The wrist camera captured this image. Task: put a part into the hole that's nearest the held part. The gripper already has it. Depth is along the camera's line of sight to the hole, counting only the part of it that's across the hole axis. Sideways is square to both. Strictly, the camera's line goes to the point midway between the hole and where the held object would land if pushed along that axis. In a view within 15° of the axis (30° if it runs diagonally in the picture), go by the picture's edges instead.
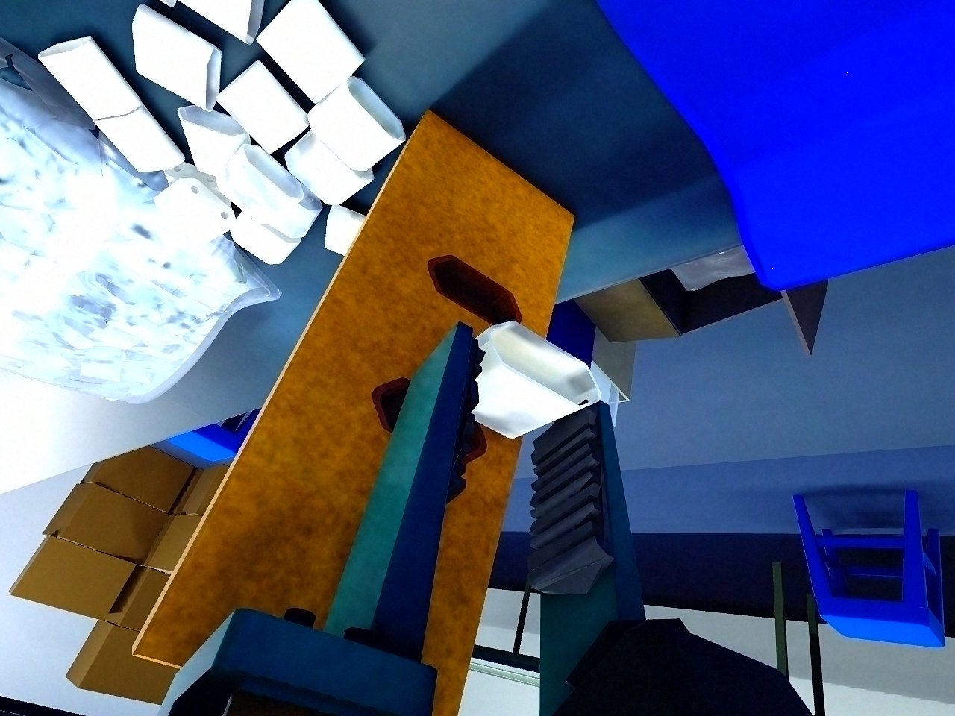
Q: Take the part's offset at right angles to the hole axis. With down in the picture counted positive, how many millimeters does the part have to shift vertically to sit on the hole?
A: -2 mm

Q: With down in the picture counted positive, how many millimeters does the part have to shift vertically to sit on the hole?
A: -2 mm

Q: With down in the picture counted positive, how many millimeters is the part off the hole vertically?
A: 2 mm
